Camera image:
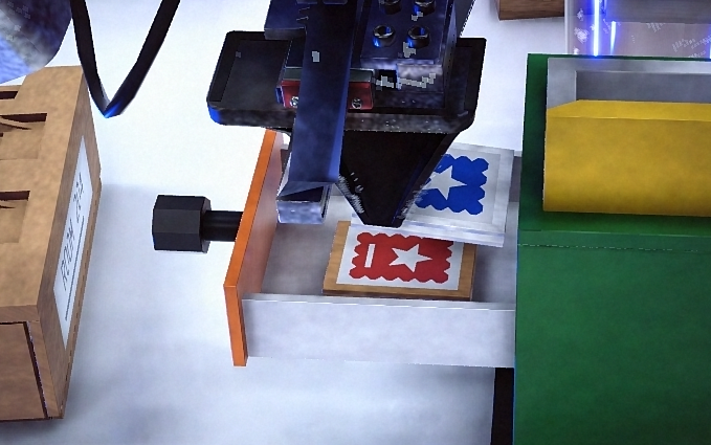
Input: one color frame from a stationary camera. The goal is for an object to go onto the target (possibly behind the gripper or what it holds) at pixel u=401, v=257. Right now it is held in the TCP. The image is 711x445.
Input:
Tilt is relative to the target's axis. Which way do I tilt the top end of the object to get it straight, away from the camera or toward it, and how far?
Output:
Away from the camera, 11 degrees

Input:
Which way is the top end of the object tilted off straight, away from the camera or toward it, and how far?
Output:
Toward the camera, 11 degrees

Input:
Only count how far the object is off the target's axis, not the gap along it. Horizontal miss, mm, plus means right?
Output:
9.3 mm

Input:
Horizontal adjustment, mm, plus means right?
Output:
-9.3 mm

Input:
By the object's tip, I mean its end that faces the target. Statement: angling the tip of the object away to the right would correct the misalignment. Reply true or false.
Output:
true
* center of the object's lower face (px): (433, 195)
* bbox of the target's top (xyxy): [320, 219, 479, 298]
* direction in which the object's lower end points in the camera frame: [-0.05, 0.65, 0.76]

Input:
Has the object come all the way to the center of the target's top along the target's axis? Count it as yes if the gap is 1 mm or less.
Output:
no
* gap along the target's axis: 22.1 mm
